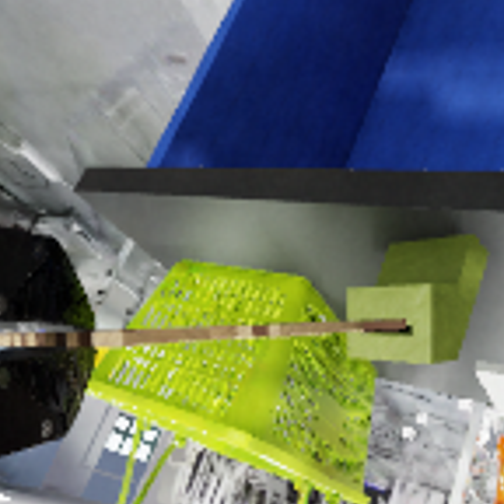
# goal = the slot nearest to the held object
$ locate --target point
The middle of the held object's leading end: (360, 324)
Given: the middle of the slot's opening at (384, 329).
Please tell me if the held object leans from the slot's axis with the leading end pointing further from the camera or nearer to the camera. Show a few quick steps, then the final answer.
If it were straight, the held object would be seen about 41° from end-on
It's seen about 39° from end-on
Its tail end leans 41 - 39 = 2° nearer to the camera, so its leading end points further from the camera
So: Further
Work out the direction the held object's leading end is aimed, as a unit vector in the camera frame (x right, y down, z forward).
[0.73, -0.05, 0.68]
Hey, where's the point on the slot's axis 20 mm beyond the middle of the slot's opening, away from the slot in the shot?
(365, 331)
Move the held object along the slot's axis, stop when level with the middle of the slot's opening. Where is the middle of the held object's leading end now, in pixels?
(395, 322)
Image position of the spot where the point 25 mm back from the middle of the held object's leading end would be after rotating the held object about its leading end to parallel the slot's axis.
(332, 325)
